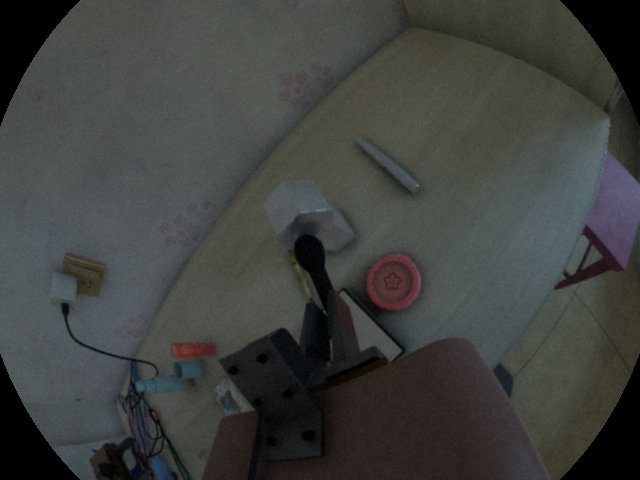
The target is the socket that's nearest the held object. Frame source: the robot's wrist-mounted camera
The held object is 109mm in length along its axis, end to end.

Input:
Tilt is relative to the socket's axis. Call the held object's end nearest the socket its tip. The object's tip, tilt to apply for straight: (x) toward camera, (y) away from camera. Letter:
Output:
x

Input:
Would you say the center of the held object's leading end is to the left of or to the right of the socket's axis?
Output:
Left

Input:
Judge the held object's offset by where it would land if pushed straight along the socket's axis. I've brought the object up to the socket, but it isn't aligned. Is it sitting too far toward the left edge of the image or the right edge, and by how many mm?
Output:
The left edge, 6 mm

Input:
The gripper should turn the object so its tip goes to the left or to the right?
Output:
So the tip goes to the left.

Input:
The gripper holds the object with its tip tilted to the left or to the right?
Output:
The tip is tilted to the right.
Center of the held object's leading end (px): (302, 236)
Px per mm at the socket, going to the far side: 0.6
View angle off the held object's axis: 56°
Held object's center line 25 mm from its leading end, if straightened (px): (314, 258)
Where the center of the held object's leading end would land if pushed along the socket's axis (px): (301, 234)
